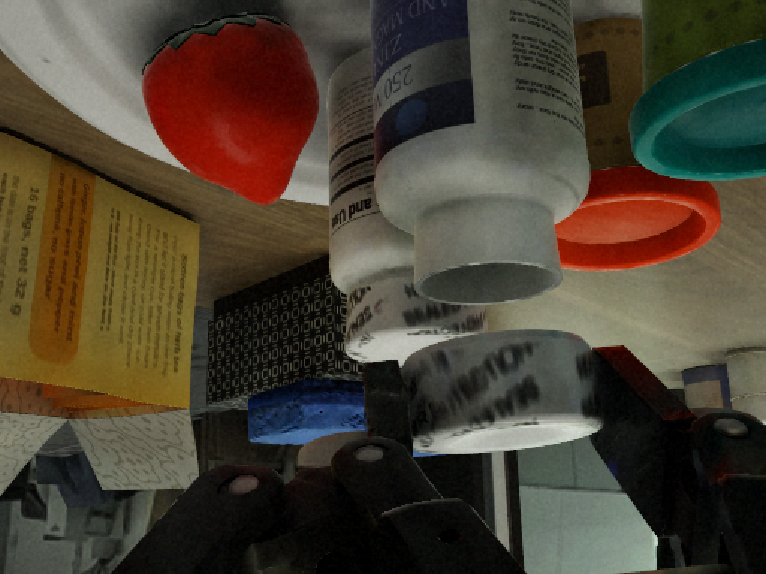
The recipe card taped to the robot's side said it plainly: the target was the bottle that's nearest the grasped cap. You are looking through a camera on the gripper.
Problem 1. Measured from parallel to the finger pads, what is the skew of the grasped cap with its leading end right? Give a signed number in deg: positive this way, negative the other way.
0

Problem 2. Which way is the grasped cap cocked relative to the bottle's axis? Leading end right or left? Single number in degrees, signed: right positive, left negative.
-4

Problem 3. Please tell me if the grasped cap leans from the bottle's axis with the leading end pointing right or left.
Left

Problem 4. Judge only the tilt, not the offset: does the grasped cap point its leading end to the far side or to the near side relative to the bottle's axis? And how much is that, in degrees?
Far side, 1 degree

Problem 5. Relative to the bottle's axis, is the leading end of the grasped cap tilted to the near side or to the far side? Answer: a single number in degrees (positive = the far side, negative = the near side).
1

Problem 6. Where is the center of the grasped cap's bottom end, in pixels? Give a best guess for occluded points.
(494, 353)

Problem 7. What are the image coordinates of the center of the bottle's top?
(487, 285)

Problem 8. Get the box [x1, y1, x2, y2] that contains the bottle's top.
[414, 261, 562, 305]

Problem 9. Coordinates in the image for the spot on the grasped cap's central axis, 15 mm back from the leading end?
(503, 426)

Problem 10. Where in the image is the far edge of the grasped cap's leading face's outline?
(495, 372)

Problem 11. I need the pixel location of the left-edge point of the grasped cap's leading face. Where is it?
(401, 363)

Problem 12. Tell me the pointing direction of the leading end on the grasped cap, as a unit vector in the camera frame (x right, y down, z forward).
[-0.08, -0.95, 0.31]

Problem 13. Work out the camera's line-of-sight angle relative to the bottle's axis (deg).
73 degrees

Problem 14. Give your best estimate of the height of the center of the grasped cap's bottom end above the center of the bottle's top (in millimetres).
14.6 mm

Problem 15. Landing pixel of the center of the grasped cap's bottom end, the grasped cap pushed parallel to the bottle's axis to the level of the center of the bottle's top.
(489, 284)

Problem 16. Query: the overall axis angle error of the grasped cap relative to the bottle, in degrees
4 degrees
